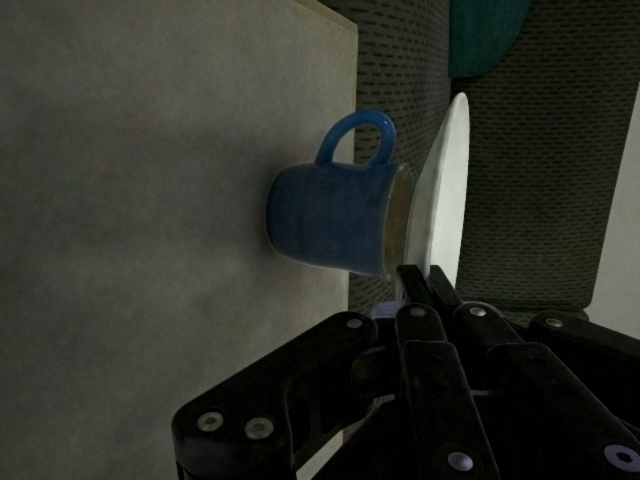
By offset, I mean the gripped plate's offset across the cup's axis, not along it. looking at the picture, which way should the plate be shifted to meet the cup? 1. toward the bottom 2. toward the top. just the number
2

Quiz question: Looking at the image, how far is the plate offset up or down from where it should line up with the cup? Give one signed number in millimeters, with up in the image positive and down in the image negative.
-7.1 mm
